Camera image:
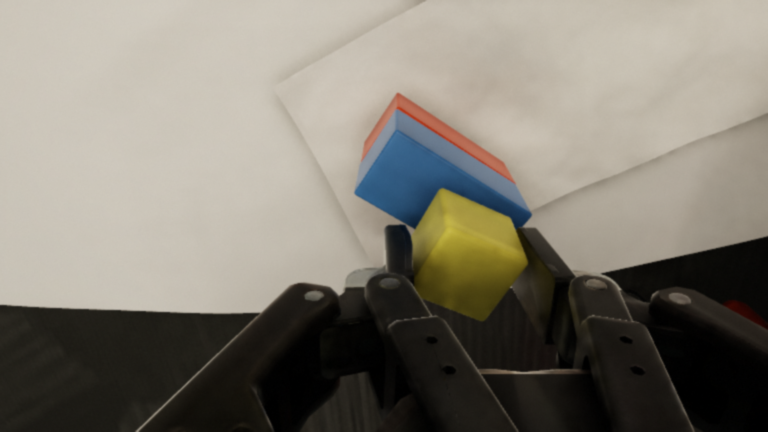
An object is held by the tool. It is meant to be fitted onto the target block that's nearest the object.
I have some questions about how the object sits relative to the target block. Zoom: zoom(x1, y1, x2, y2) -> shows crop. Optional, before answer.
zoom(280, 50, 650, 420)
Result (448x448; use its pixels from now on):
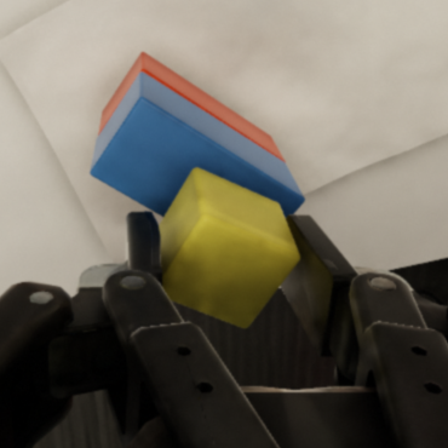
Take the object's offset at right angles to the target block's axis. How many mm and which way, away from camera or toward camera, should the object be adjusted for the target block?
10.3 mm toward the camera.
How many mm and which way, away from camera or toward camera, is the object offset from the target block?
10.3 mm away from the camera.
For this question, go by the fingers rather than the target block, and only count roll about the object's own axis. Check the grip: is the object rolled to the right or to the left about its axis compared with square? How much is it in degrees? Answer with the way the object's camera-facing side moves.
24 degrees right
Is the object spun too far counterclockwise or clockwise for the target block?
Counterclockwise
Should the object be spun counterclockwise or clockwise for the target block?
Clockwise
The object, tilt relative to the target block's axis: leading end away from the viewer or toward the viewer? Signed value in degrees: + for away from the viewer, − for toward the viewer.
-4
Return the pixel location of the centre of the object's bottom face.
(214, 219)
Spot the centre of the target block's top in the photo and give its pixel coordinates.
(198, 187)
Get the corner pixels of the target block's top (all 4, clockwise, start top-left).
(140, 95), (307, 200), (248, 268), (87, 175)
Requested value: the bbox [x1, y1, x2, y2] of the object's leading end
[150, 163, 281, 270]
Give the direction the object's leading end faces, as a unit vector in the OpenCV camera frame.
[0.01, -0.50, 0.86]
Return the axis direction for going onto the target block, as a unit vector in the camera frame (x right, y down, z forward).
[0.02, -0.44, 0.90]
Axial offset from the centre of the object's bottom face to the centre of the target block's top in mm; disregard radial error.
2.4 mm
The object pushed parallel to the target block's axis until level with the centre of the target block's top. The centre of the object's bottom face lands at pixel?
(213, 216)
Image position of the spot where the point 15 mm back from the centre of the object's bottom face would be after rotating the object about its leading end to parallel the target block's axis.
(220, 245)
